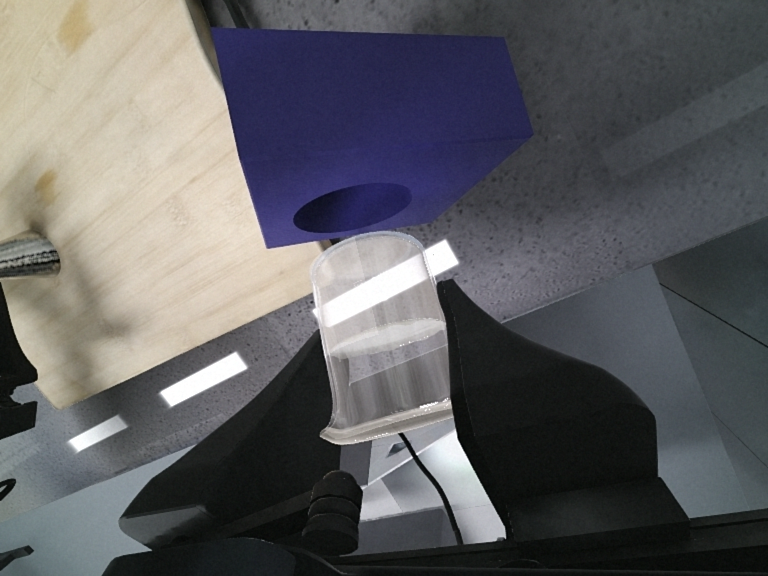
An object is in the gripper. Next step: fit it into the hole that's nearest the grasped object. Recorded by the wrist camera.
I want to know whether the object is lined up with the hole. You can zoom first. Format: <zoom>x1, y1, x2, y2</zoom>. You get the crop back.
<zoom>130, 50, 550, 470</zoom>
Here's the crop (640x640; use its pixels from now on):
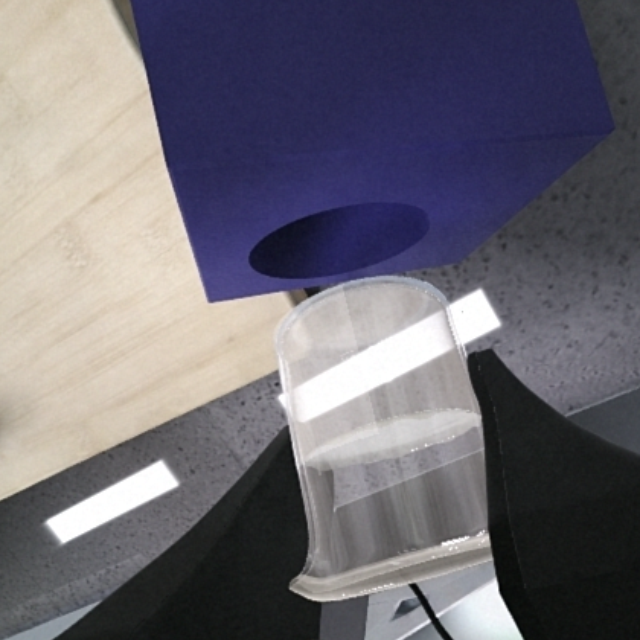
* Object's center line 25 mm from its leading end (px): (384, 409)
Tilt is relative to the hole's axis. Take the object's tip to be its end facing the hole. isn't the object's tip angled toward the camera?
no
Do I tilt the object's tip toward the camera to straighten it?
Yes.
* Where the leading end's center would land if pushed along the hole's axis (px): (344, 250)
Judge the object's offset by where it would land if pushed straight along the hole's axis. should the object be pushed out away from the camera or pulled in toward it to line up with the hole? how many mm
pulled in toward the camera, 3.5 mm
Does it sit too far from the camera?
Yes.
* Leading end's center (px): (360, 315)
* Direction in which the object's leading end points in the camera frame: [-0.24, -0.91, 0.33]
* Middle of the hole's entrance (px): (341, 246)
